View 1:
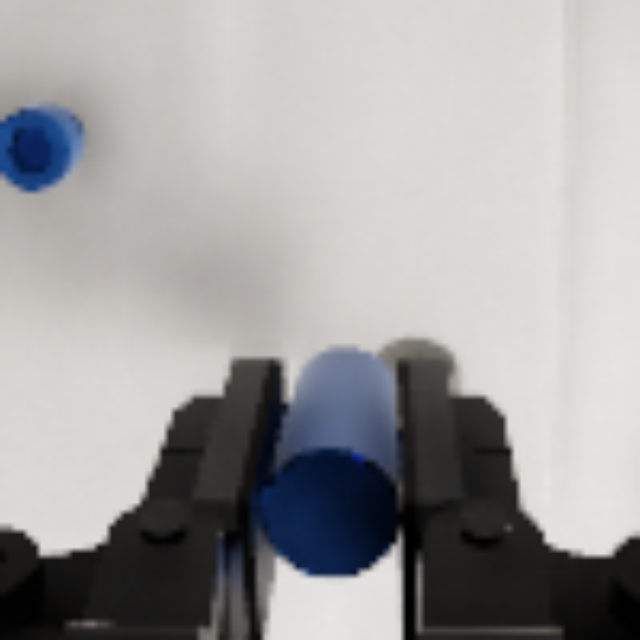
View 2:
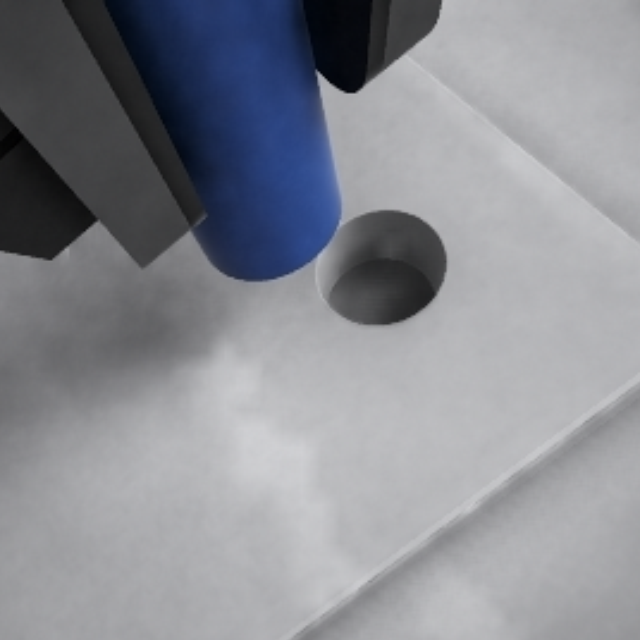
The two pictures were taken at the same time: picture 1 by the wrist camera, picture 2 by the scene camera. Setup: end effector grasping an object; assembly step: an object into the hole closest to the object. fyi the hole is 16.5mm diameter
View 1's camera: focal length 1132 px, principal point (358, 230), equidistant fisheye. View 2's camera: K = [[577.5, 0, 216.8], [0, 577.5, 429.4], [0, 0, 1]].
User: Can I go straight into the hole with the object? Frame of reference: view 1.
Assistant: Not yet. Swing the object's back end 6° away from the viewer, pivoting on its leading end. Move the object 1.09 cm to the right and 0.49 cm away from the viewer. Then slide it straight in.
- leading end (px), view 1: (345, 396)
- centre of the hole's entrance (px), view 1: (412, 383)
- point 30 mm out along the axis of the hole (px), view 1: (416, 460)
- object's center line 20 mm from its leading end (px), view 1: (340, 436)
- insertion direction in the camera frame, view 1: [0.03, -0.25, 0.97]
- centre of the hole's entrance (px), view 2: (379, 266)
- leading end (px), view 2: (269, 219)
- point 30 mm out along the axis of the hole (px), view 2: (376, 100)
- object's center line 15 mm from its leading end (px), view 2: (226, 112)
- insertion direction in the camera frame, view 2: [0.27, 0.21, 0.94]
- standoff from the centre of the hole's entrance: 1.80 cm
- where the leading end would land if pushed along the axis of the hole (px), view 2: (293, 290)
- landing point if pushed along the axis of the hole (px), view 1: (349, 355)

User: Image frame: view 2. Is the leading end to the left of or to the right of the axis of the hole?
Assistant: left

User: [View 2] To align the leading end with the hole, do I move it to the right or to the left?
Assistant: right
